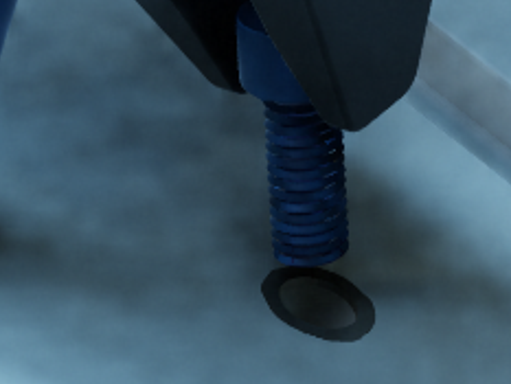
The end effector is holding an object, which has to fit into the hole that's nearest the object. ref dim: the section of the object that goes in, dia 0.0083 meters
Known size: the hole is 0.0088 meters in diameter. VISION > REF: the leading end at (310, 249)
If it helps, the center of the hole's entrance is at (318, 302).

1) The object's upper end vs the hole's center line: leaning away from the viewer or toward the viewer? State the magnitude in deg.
away, 5 degrees
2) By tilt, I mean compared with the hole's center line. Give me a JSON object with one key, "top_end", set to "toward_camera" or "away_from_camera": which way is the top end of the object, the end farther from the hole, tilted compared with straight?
{"top_end": "away_from_camera"}
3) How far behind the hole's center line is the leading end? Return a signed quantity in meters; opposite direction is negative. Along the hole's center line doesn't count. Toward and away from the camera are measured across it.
+0.004
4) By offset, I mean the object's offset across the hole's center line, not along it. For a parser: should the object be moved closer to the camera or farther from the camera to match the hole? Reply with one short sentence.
It should be moved closer to the camera.
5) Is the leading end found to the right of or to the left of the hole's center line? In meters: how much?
left, 0.003 m
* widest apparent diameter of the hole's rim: 82 px
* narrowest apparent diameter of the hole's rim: 46 px
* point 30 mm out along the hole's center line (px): (400, 77)
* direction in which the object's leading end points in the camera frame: [0.02, 0.89, 0.46]
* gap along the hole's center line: 0.003 m
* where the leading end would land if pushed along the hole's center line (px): (301, 274)
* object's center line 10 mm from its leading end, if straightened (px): (337, 175)
